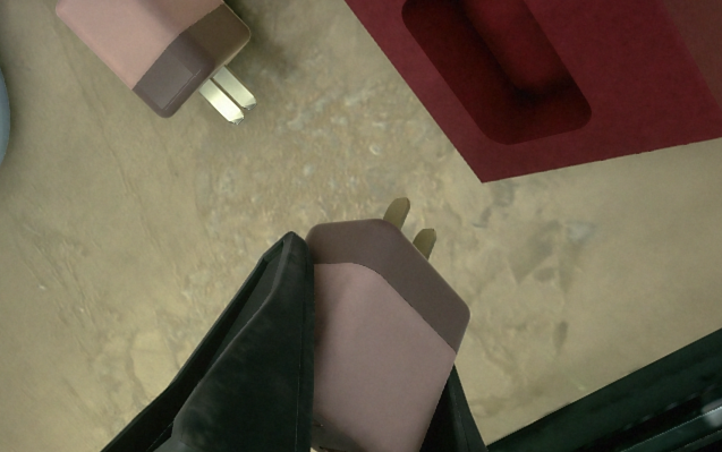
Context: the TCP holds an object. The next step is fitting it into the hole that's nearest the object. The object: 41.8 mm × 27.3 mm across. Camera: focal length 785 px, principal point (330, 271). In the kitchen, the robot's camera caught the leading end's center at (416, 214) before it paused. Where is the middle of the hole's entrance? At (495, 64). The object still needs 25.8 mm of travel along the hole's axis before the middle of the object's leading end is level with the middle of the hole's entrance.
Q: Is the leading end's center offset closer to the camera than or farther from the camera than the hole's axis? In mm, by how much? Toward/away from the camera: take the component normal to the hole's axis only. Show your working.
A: Leading end at (416, 214), hole at (495, 64)
Gap along the axis ≈ 25.8 mm
Pushed straight in, it lands at (459, 145)
Its miss has a component of 87.4 px farther from the camera
Scale that way ≈ 2.76 px/mm
Offset = 87.4 / 2.76 = 31.7 mm
Answer: 31.7 mm farther

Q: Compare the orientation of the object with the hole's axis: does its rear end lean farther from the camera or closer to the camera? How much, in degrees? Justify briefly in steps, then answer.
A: If it were straight, the object would be seen about 57° from end-on
It's seen about 59° from end-on
Its rear end leans 59 - 57 = 2° farther from the camera, so its leading end points closer to the camera
Answer: 2° farther

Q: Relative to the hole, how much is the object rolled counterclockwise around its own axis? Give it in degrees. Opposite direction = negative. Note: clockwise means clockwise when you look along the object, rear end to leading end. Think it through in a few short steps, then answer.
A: Across its leading end, its midline runs from (401, 197) to (430, 231)
Matched to the hole, that would run from (398, 197) to (433, 231)
So it's rolled about 7° clockwise
Answer: -7

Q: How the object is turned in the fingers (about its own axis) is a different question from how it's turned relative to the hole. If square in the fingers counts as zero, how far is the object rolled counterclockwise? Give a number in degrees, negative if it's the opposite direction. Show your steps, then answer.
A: Across its leading end, its midline runs from (401, 197) to (430, 231)
Square in the fingers, that would run from (396, 198) to (434, 230)
So it's rolled about 12° clockwise
Answer: -12

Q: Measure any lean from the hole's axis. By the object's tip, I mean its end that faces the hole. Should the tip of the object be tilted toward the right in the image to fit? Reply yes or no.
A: yes
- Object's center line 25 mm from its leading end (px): (381, 297)
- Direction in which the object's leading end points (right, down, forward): [0.38, -0.82, 0.42]
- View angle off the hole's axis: 45°
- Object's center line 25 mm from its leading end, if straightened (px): (369, 289)
